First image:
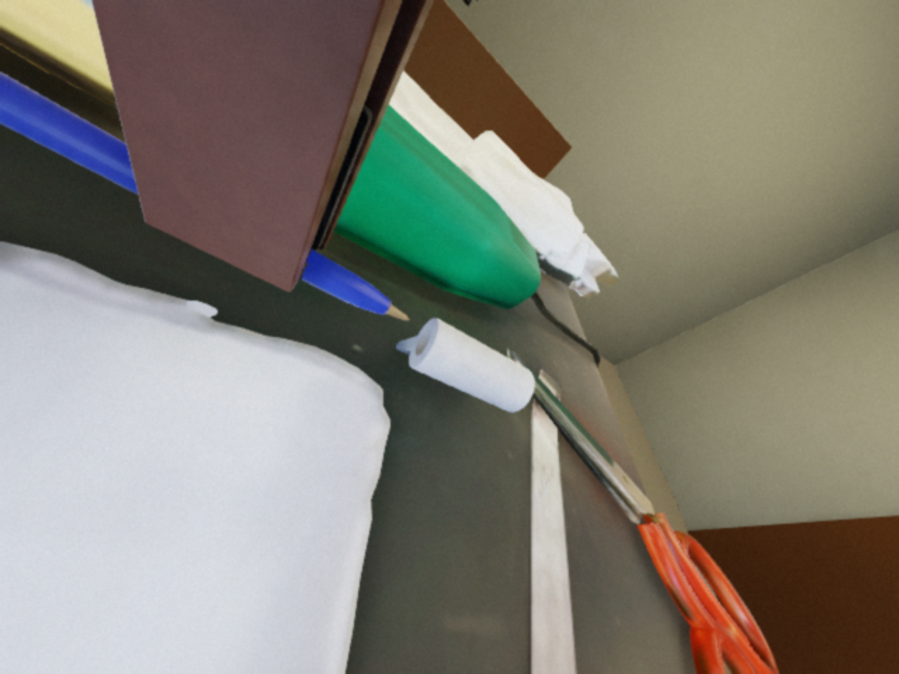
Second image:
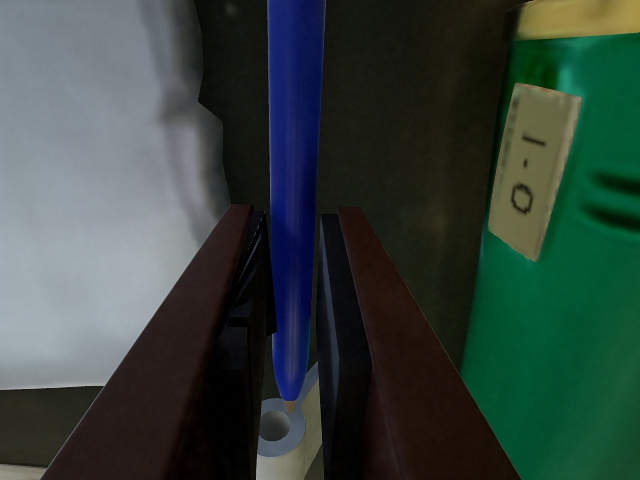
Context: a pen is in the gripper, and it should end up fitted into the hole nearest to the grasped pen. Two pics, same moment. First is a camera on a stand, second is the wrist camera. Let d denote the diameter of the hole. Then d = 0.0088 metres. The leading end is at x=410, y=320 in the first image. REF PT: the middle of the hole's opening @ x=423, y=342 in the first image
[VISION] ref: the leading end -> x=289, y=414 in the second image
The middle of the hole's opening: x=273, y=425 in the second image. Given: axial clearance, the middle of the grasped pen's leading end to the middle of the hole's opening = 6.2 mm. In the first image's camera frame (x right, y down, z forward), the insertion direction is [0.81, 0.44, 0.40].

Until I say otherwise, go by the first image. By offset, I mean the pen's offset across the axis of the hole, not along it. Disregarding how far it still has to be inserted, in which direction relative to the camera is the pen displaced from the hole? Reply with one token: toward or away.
away
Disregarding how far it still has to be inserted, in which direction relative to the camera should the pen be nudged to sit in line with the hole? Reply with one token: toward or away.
toward
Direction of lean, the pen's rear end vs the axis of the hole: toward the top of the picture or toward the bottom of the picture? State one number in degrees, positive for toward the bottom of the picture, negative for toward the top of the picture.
-1
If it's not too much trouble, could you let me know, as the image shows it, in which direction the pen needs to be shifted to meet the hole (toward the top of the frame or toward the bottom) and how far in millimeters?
Toward the bottom of the frame, 4.1 mm
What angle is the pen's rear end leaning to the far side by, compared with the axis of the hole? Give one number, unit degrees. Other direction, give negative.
0
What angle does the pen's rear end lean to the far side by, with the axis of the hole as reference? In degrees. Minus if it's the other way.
0
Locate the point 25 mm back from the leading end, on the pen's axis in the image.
x=329, y=276
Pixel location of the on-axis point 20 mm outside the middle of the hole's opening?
x=361, y=311
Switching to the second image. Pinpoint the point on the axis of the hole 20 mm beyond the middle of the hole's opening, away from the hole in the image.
x=272, y=370
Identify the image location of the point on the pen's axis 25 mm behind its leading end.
x=290, y=339
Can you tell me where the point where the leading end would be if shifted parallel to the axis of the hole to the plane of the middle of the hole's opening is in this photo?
x=289, y=430
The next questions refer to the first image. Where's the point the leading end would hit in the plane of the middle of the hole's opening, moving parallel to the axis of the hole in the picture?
x=427, y=329
